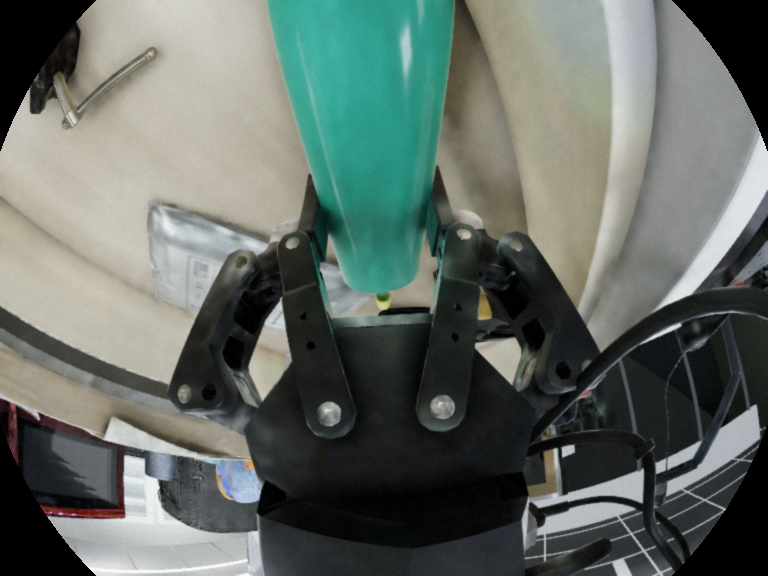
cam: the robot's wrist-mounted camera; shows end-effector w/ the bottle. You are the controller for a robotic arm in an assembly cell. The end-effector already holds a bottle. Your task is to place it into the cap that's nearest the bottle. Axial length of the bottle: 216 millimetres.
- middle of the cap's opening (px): (382, 295)
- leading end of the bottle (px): (381, 290)
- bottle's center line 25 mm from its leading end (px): (380, 273)
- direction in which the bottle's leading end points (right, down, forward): [0.02, 0.43, 0.90]
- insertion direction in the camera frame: [0.05, 0.52, 0.85]
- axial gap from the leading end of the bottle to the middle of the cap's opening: 14.6 mm
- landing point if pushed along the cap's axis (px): (382, 300)
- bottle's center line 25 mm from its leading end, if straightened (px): (379, 270)
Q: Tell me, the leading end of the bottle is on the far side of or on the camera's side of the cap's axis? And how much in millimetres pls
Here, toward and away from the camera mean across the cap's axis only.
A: camera's side, 4.1 mm
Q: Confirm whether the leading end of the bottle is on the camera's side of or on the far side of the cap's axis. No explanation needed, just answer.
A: camera's side
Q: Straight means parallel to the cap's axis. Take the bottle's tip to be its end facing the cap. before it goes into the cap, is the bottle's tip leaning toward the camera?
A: no
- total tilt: 6°
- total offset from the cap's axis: 4.1 mm
